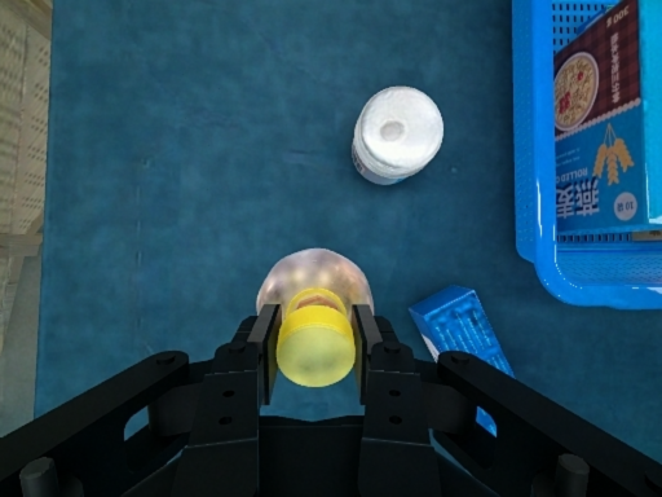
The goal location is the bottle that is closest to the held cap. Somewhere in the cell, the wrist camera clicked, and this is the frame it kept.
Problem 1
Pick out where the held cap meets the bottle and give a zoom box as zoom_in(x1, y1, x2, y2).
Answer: zoom_in(230, 270, 370, 410)
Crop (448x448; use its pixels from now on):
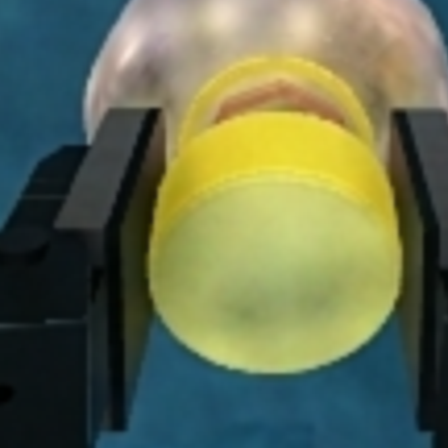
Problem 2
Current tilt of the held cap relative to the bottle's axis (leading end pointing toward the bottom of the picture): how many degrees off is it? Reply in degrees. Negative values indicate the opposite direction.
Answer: -24
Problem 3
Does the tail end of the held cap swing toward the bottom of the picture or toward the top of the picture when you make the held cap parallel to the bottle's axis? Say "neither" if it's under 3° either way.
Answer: Up
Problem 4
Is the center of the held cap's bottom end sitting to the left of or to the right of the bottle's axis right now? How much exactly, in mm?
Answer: 0 mm
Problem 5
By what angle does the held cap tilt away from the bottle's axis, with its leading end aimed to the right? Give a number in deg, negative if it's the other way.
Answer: 0
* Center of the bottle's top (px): (276, 172)
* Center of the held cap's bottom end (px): (275, 207)
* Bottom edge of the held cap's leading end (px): (274, 301)
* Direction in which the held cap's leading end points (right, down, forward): [-0.04, -0.41, 0.91]
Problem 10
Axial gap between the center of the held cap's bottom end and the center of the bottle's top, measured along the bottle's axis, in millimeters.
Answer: Hard to tell when looking along the axis: probably 17 to 36 mm. A look from the side would help.
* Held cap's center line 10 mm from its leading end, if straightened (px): (275, 226)
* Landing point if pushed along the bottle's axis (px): (274, 174)
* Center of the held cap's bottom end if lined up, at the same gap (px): (278, 204)
